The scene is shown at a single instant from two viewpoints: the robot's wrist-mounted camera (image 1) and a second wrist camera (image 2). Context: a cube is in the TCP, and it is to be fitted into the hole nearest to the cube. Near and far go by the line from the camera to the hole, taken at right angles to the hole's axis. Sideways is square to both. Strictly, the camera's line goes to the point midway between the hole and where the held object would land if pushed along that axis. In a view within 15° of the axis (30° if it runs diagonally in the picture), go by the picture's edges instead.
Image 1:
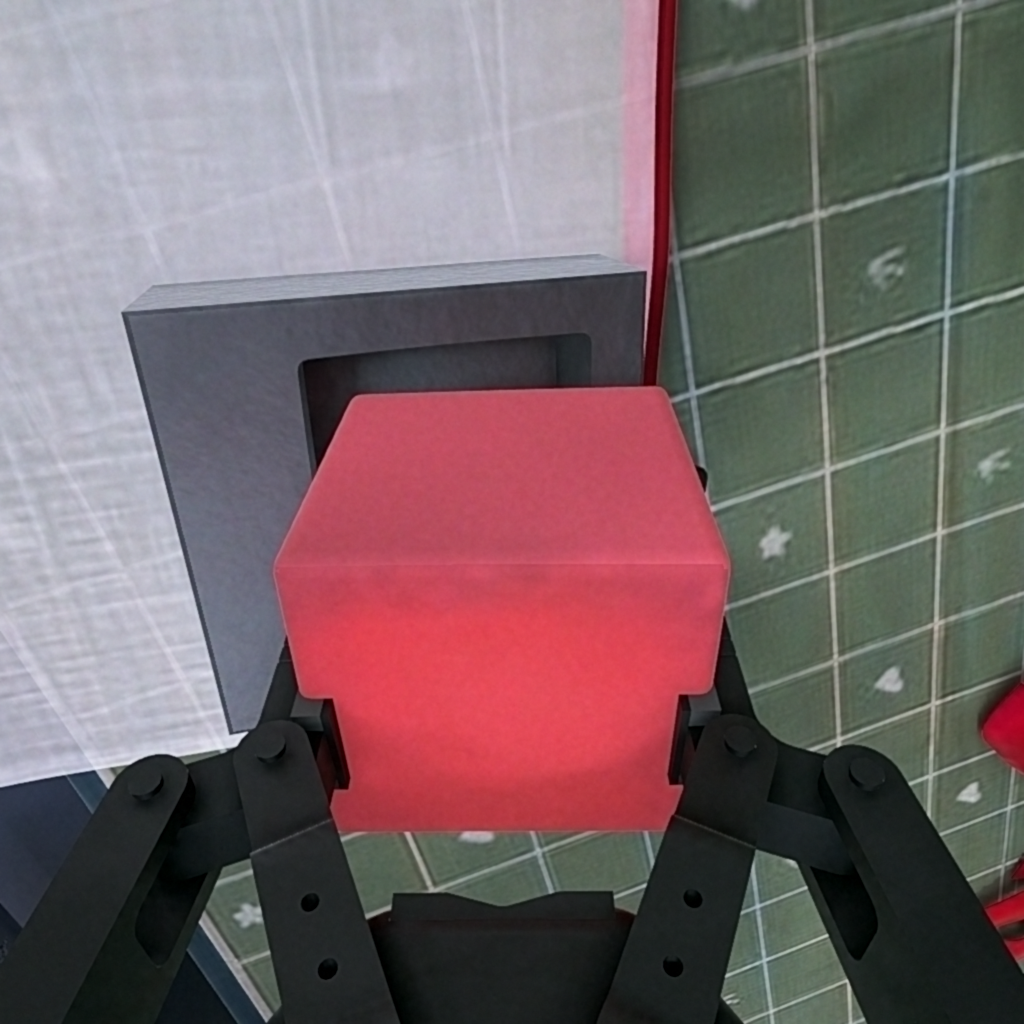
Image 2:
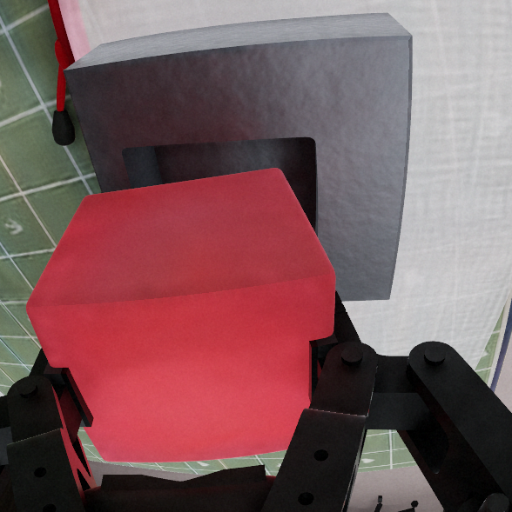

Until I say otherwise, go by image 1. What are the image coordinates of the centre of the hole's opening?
(457, 479)
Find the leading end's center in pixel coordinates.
(508, 513)
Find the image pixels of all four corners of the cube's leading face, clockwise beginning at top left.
(346, 388), (664, 383), (640, 616), (381, 618)
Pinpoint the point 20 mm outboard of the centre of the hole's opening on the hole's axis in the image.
(470, 509)
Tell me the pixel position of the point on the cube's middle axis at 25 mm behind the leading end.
(507, 576)
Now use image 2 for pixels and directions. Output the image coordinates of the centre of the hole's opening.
(226, 220)
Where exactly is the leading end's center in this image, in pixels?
(194, 262)
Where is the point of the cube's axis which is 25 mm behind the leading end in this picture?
(194, 302)
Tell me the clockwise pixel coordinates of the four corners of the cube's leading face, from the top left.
(82, 194), (280, 165), (289, 316), (125, 335)
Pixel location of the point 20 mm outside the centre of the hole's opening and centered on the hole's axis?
(218, 252)
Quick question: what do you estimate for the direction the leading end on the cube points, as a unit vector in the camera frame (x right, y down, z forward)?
[0.02, -0.38, 0.93]
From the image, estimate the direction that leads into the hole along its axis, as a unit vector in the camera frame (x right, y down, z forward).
[0.22, -0.53, 0.82]
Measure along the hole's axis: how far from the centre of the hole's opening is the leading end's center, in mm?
25.8 mm
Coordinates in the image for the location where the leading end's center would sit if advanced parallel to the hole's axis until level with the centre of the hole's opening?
(206, 221)
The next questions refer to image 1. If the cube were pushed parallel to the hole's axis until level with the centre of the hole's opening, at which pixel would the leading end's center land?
(487, 475)
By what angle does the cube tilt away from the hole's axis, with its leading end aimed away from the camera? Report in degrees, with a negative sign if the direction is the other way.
-3
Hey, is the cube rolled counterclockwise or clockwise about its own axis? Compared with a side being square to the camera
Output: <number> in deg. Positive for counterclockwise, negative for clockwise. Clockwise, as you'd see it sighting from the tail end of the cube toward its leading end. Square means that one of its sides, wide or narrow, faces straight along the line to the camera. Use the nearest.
2
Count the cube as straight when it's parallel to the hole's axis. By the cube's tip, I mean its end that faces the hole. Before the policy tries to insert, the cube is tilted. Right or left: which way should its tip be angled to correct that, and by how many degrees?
Left, 16 degrees
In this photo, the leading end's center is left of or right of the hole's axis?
Right
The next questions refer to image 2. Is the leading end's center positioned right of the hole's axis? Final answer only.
No
